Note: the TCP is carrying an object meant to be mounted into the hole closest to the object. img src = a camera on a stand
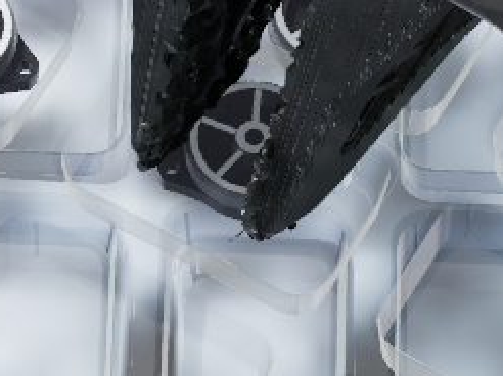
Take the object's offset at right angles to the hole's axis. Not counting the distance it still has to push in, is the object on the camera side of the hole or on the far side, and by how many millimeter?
On the camera side, 0.9 mm.
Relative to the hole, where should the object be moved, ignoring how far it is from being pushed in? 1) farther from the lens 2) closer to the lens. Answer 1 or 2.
1
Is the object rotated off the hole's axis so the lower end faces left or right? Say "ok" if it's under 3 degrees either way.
ok
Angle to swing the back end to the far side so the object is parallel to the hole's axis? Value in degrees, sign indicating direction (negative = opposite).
1
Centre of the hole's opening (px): [226, 162]
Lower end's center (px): [253, 159]
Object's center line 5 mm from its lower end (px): [253, 142]
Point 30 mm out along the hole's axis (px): [232, 52]
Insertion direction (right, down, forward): [-0.07, 0.43, 0.90]
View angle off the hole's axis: 29 degrees
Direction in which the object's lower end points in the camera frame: [-0.06, 0.41, 0.91]
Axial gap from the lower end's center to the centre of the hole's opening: 2.9 mm
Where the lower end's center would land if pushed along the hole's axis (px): [252, 170]
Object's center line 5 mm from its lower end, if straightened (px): [254, 141]
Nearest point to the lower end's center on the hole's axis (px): [227, 152]
